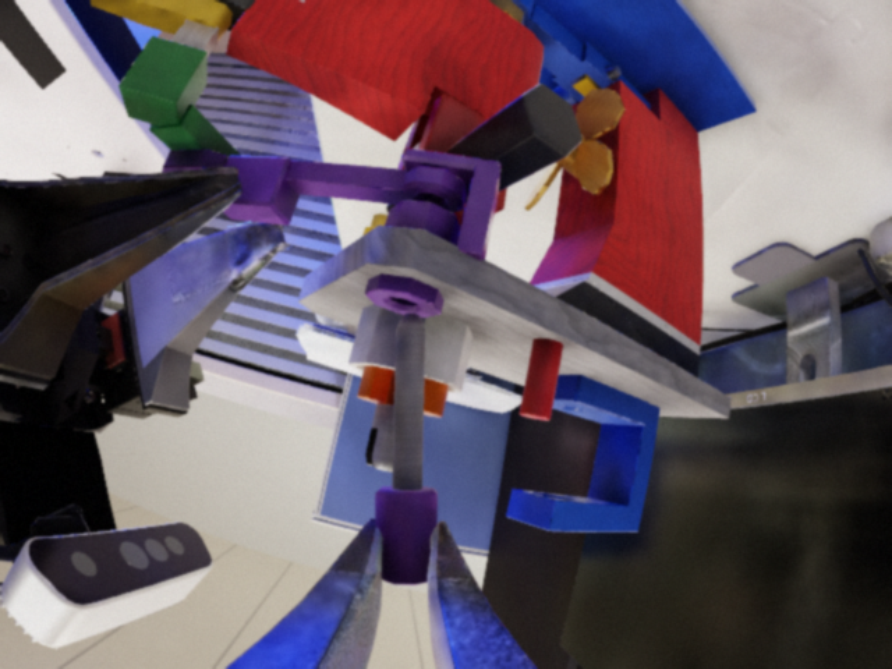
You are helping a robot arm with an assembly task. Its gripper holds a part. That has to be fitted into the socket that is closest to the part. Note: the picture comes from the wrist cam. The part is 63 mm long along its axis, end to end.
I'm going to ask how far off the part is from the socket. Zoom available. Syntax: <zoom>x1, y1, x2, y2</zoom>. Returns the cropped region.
<zoom>310, 260, 510, 460</zoom>
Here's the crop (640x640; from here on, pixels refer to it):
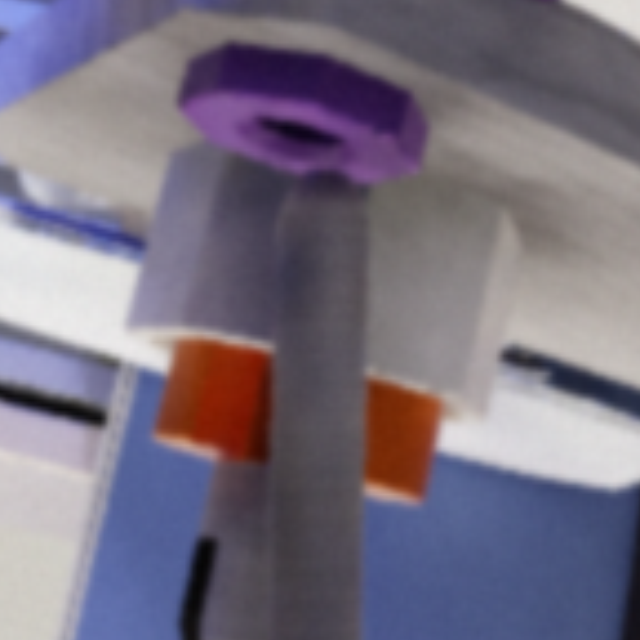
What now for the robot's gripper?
Swing the part's tail end 12° left, pivoting on its leading end. Move the part 2.7 mm left and 0.9 mm to the far side. Then slide it straight in.
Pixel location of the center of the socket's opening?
[296, 141]
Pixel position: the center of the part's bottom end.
[325, 174]
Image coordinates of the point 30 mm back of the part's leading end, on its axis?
[314, 577]
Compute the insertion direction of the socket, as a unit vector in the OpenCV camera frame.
[0.22, -0.95, 0.23]
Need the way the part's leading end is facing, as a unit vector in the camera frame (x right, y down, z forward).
[0.01, -0.98, 0.21]
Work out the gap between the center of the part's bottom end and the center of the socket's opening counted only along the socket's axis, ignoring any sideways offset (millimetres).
2.2 mm
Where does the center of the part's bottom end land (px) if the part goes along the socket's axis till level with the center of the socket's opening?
[332, 147]
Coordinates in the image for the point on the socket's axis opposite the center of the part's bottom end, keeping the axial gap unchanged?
[289, 168]
